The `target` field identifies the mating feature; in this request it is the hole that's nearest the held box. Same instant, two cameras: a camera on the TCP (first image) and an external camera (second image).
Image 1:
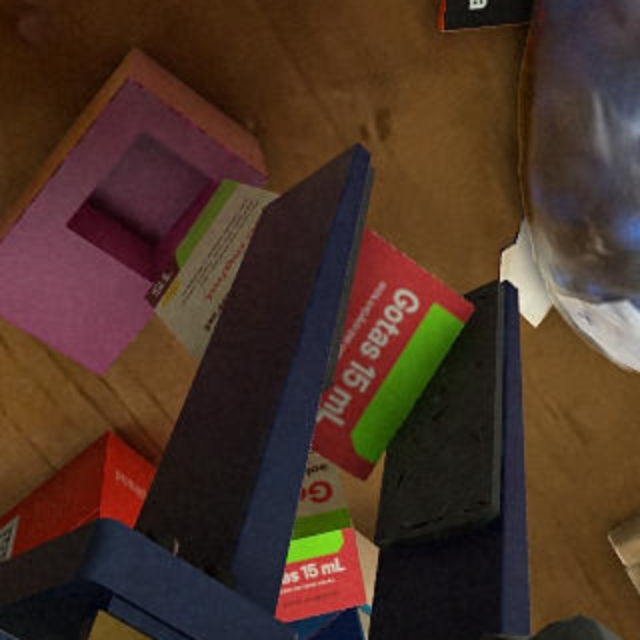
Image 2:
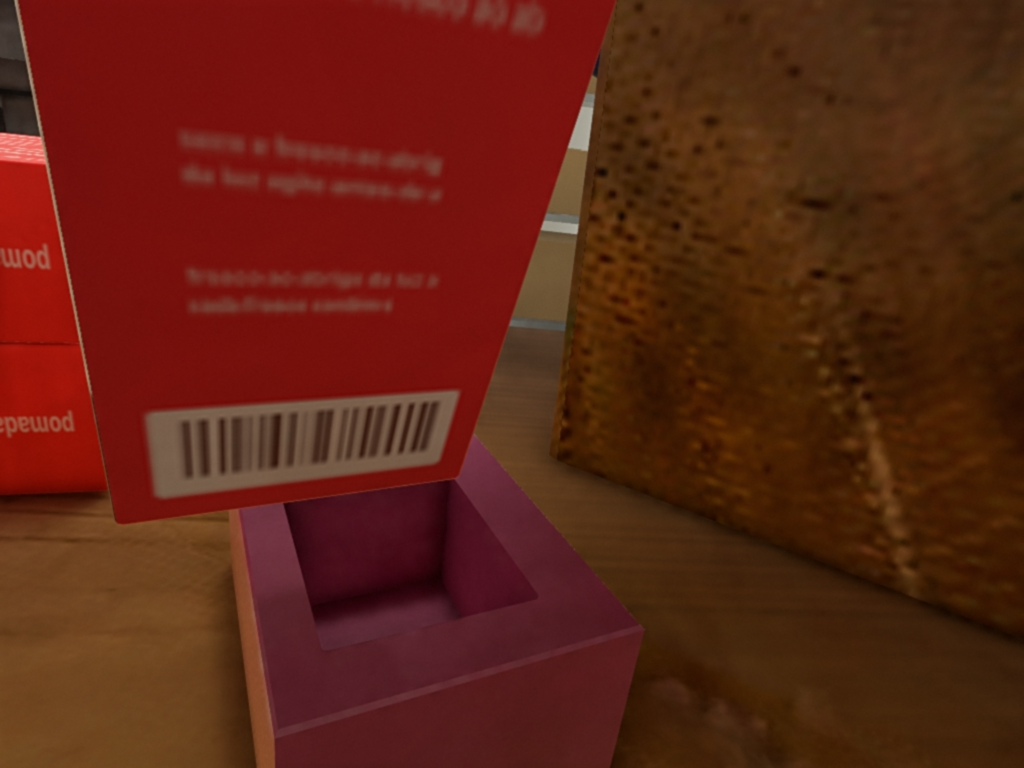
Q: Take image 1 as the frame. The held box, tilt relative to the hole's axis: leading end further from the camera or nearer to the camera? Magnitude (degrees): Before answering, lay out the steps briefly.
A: Leading end at [232, 269]
50 mm back along its center line: [290, 307]
If it were straight, that would be at [246, 368]
The difference has a component of 51.0 px nearer to the camera
At about 3.87 px/mm, that's 51.0 / 3.87 = 13.2 mm
Its back end leans asin(13.2 / 50) = 15° that way, so its leading end points further from the camera
=> further, 15°

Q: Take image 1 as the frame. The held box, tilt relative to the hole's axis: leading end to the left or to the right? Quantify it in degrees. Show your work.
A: Leading end at [232, 269]
50 mm back along its center line: [290, 307]
If it were straight, that would be at [246, 368]
The difference has a component of 45.9 px to the right
At about 4.45 px/mm, that's 45.9 / 4.45 = 10.3 mm
Its back end leans asin(10.3 / 50) = 12° that way, so its leading end points to the left
=> left, 12°

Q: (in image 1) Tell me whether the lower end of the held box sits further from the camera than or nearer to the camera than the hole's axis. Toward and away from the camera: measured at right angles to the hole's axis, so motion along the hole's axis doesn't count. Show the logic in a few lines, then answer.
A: Image 1: leading end at [232, 269], hole at [147, 208]
Image 2: leading end at [279, 373], hole at [400, 543]
Let g be the gap along the axis, d the offset away from image 1's camera, and s the offset to the right in image 1
s ≈ 23.9 mm
In image 1 it looks 15.3 mm out along the axis: 0.38 g + 0.92 d - 0.1 s = 15.3
In image 2 it looks 19.4 mm out along the axis: 0.81 g + 0.31 d - 0.51 s = 19.4
Solving: g = 37.6 mm, d = 3.7 mm
=> further

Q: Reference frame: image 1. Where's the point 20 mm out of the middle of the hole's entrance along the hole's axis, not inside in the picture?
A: [145, 235]

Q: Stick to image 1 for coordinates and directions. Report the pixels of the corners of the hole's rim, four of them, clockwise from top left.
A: [141, 128], [229, 191], [152, 283], [64, 226]

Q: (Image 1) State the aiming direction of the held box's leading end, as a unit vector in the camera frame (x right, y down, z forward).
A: [-0.32, -0.10, 0.94]

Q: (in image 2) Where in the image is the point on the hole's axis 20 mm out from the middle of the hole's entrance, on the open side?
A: [407, 440]

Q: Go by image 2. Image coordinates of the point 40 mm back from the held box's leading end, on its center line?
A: [300, 4]

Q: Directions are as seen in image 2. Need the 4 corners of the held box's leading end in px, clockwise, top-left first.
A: [121, 280], [375, 283], [460, 480], [114, 529]

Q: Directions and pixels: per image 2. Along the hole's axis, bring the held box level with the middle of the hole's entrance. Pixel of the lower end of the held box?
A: [283, 619]

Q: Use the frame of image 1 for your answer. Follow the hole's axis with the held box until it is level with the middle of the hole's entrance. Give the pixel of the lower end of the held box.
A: [224, 216]

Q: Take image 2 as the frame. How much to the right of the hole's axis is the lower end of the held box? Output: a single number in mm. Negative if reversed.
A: -17.3

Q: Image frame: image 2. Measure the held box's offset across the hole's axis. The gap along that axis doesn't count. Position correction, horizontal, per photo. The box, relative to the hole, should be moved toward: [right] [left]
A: Right

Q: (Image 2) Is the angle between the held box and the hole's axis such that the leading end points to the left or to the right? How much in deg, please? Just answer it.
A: left, 5°
